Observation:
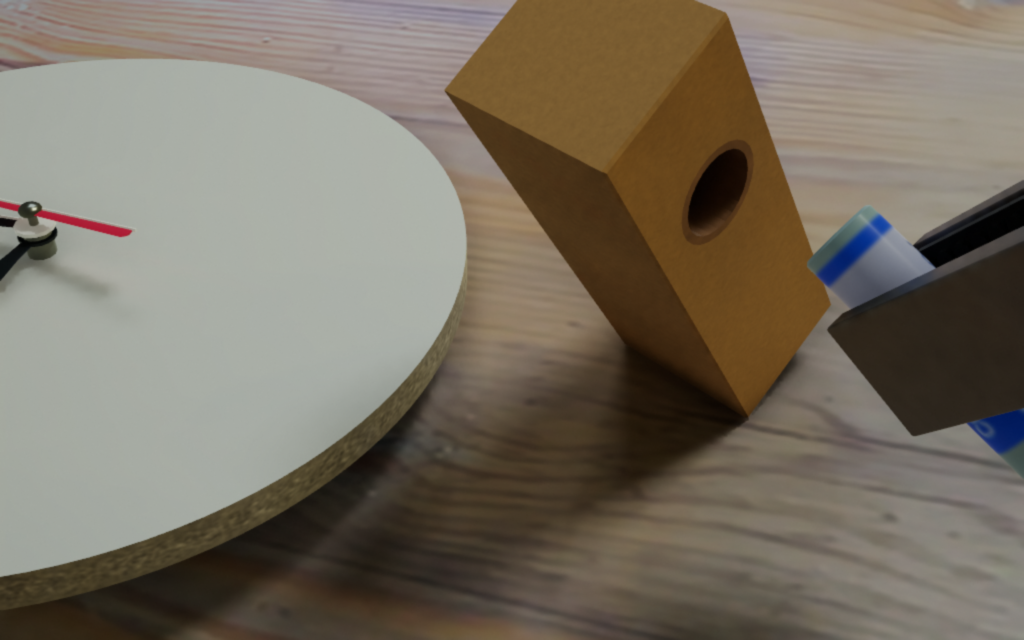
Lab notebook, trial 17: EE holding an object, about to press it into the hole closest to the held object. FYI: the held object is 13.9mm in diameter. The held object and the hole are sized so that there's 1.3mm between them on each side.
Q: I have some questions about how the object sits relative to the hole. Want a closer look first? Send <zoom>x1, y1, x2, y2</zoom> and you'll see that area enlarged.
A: <zoom>690, 70, 1010, 390</zoom>
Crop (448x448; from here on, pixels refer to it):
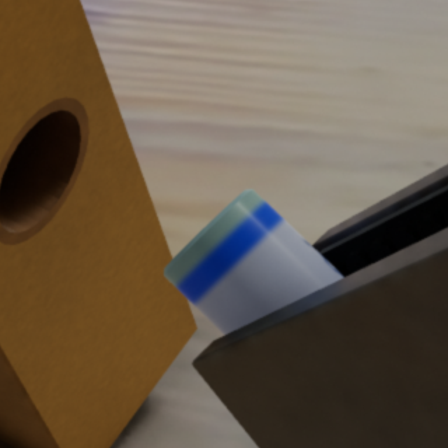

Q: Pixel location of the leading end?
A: (204, 229)

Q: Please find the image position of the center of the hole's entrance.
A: (39, 172)

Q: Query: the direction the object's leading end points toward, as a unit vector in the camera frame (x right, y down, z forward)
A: [-0.68, -0.71, 0.16]

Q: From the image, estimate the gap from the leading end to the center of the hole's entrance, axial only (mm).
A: 24 mm

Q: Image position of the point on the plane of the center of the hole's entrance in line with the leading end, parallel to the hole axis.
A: (40, 149)

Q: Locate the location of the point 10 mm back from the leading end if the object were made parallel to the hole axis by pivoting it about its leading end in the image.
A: (280, 266)

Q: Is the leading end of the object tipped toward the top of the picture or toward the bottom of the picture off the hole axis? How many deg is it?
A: Up, 18°

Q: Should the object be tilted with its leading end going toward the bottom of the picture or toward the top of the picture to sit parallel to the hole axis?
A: Down

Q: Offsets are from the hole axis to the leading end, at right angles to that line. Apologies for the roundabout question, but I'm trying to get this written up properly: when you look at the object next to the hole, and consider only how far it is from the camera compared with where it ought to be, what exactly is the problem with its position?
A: It's too close to the camera

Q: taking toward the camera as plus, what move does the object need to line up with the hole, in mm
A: -2 mm

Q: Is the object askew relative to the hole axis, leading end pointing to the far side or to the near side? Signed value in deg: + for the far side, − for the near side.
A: -21

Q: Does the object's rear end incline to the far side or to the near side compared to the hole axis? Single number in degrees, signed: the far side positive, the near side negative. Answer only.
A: 21

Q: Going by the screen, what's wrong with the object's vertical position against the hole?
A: It's high
